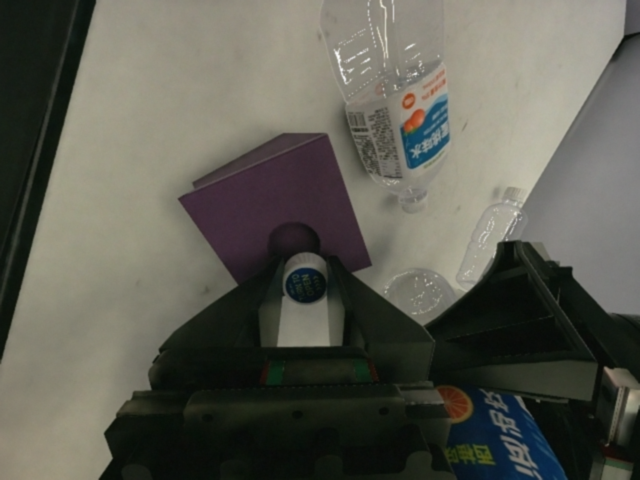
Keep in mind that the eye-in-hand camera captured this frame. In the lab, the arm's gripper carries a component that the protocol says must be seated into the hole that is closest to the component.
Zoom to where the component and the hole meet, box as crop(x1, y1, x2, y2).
crop(220, 160, 390, 330)
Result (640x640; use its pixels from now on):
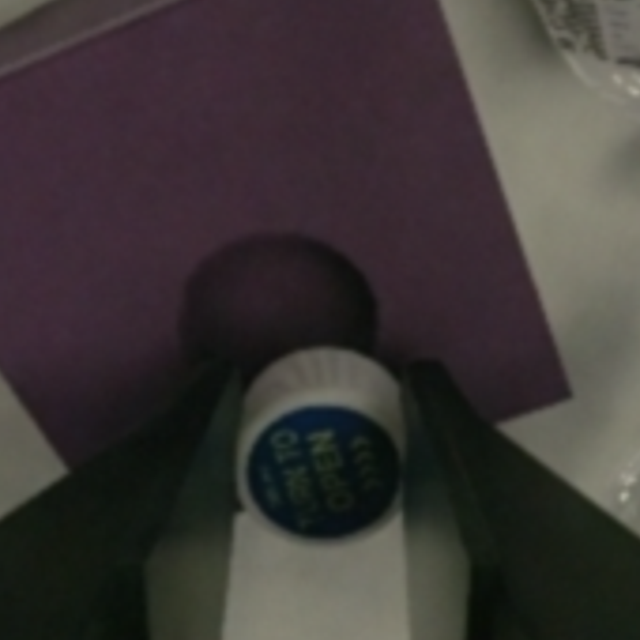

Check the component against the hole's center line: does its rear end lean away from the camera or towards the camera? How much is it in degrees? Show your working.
If it were straight, the component would be seen about 35° from end-on
It's seen about 29° from end-on
Its rear end leans 35 - 29 = 6° towards the camera, so its leading end points away from the camera
=> Towards, 6°

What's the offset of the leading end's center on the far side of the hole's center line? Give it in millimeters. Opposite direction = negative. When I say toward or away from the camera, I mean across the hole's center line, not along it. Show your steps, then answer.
Leading end at (325, 425), hole at (278, 325)
Gap along the axis ≈ 4.1 mm
Pushed straight in, it lands at (325, 412)
Its miss has a component of 84.0 px away from the camera
Scale that way ≈ 4.86 px/mm
Offset = 84.0 / 4.86 = 17.3 mm
=> 17.3

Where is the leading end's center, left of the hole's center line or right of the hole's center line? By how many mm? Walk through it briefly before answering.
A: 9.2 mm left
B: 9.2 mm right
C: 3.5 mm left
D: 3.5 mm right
Leading end at (325, 425), hole at (278, 325)
Gap along the axis ≈ 4.1 mm
Pushed straight in, it lands at (325, 412)
Its miss has a component of 52.4 px right
Scale that way ≈ 5.68 px/mm
Offset = 52.4 / 5.68 = 9.2 mm
=> B
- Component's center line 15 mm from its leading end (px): (324, 471)
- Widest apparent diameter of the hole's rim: 202 px
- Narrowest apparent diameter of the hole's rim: 176 px
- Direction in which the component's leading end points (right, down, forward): [-0.05, -0.35, 0.93]
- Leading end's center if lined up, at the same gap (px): (276, 337)
